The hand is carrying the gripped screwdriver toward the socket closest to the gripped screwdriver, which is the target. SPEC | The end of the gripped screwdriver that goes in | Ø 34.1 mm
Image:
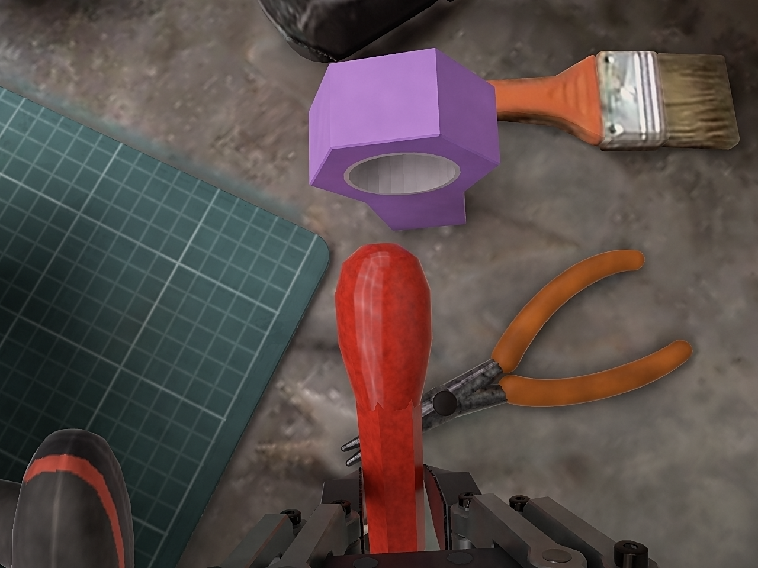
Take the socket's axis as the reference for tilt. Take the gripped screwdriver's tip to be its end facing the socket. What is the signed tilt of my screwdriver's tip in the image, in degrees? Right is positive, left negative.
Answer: -2°
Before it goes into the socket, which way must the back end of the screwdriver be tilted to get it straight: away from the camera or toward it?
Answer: The back end must be tilted 8° toward the camera.
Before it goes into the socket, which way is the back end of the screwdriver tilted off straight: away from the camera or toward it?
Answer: The back end is tilted 8° away from the camera.
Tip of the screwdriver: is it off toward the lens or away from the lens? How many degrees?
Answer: Toward the lens, 8°
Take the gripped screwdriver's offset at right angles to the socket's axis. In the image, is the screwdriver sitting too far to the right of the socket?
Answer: No
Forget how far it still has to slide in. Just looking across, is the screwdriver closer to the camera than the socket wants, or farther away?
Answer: farther away
